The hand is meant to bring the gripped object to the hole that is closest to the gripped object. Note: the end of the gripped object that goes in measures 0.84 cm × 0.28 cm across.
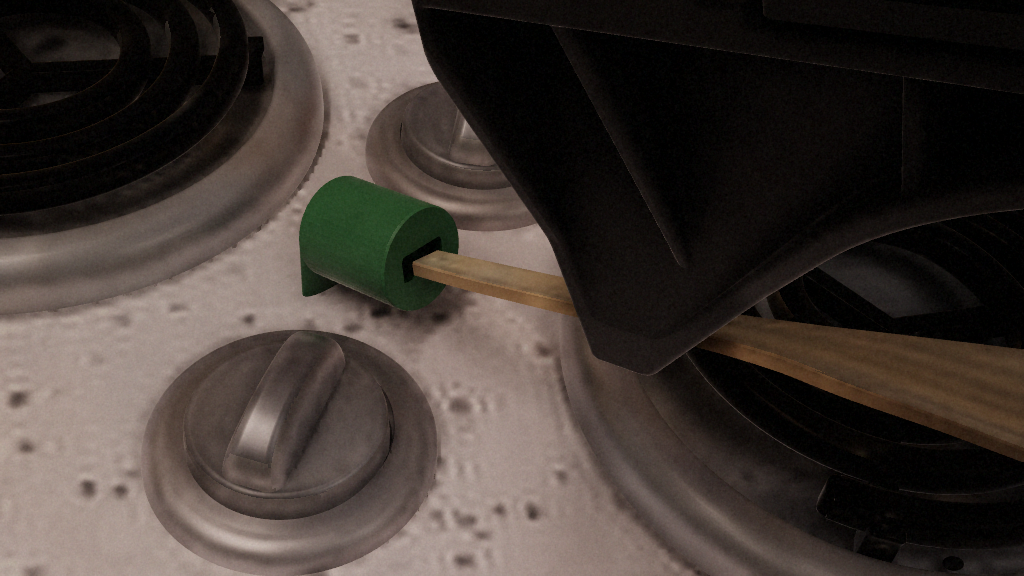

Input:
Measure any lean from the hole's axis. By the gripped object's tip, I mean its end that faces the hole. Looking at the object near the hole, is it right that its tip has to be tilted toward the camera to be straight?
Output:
Yes
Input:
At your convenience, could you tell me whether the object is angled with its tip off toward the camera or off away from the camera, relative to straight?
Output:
Away
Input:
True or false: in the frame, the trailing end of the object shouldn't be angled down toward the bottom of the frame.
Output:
False
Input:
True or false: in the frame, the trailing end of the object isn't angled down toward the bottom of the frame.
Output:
True
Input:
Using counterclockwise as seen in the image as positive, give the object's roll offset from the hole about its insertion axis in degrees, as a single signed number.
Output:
-6
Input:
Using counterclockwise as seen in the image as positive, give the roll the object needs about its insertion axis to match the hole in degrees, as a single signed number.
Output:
6
